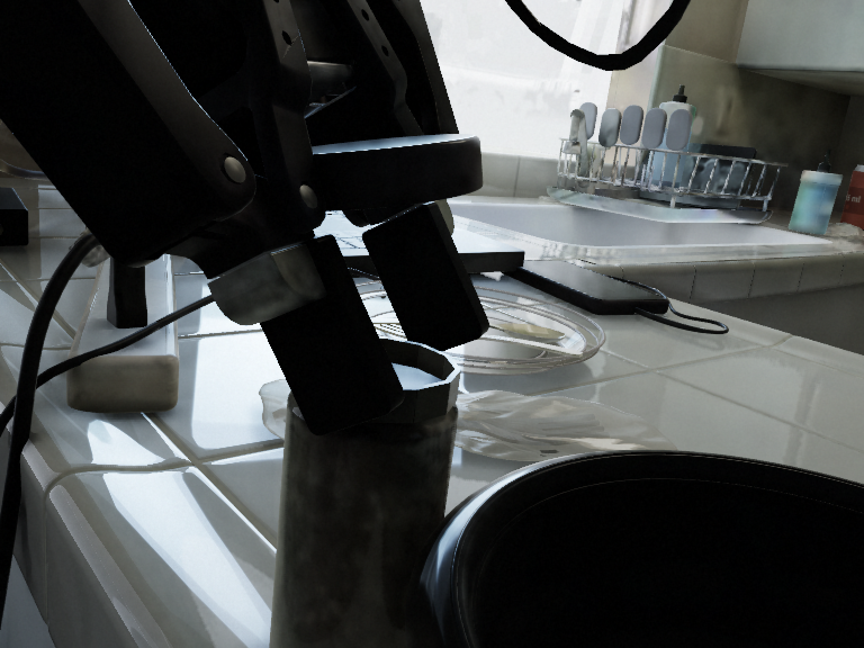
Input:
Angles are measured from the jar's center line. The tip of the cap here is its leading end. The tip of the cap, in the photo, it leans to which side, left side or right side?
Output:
right
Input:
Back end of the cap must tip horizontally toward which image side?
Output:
Right
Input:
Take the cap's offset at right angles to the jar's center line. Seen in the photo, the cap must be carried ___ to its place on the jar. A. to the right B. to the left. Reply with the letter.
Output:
A
